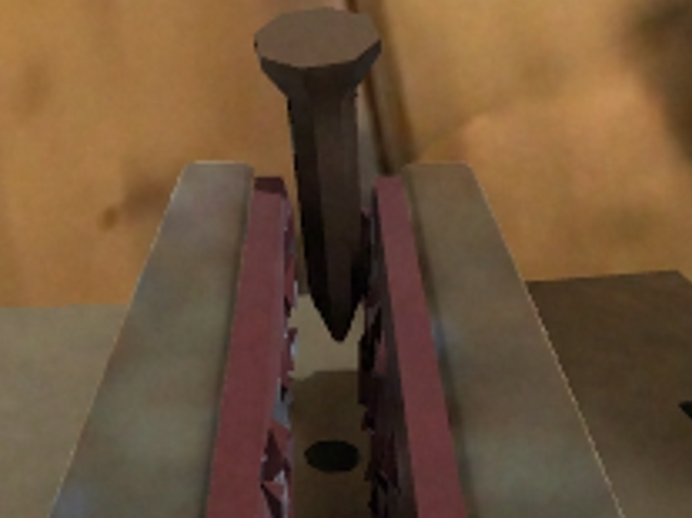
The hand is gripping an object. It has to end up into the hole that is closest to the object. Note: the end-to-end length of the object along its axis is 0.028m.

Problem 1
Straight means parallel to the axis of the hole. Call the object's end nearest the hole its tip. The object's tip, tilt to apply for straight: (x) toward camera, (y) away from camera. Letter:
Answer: x
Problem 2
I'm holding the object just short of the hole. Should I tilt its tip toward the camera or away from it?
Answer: Toward the camera.
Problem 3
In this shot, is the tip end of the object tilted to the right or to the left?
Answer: It's tilted to the right.
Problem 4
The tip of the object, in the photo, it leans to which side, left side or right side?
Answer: right
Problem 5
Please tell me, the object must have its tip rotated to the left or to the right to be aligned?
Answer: To the left.
